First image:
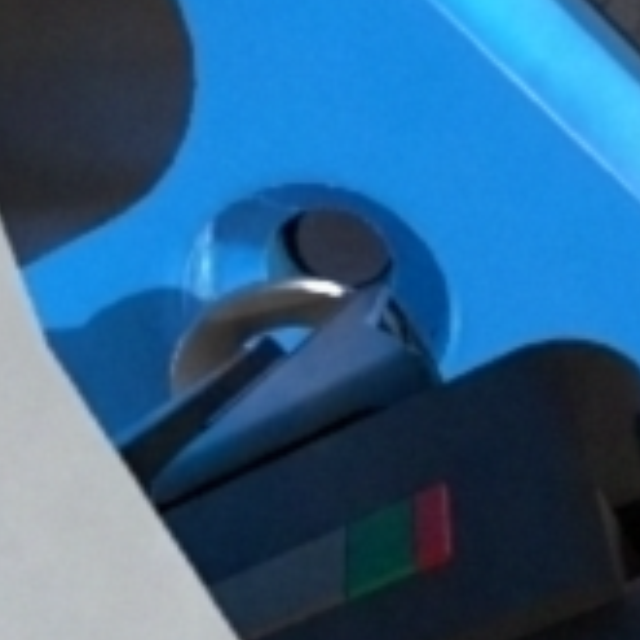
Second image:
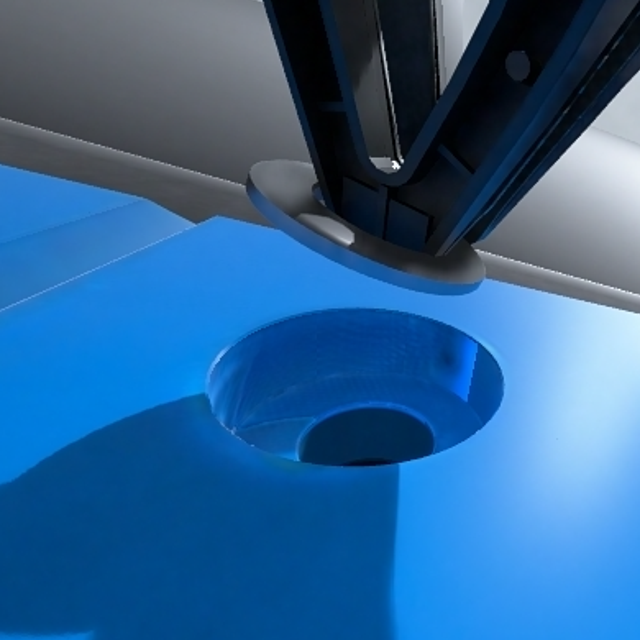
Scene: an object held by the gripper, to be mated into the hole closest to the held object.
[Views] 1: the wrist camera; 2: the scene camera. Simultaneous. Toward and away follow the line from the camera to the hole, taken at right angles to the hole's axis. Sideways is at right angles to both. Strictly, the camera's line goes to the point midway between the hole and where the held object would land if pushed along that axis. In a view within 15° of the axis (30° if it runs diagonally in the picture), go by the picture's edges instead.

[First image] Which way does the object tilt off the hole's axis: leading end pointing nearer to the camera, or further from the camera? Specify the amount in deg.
0 degrees
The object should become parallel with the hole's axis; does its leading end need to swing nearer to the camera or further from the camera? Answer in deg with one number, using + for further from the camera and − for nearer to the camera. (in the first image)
0
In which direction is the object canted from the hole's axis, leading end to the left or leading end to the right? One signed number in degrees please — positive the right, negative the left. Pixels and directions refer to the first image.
-17
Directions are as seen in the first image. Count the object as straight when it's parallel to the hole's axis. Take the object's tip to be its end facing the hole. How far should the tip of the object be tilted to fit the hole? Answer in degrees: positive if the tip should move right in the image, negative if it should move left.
+17°
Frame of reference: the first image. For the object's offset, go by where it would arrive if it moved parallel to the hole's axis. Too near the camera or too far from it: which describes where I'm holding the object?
Too near the camera.
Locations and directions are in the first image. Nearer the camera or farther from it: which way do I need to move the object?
Farther from it.
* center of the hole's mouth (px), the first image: (313, 313)
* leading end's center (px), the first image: (287, 373)
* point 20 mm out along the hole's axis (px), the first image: (290, 380)
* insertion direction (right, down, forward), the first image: [0.10, -0.47, 0.88]
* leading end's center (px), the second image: (378, 236)
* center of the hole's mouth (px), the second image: (375, 370)
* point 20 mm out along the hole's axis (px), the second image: (384, 254)
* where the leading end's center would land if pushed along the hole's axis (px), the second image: (370, 363)
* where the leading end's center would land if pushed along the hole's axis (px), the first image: (313, 300)
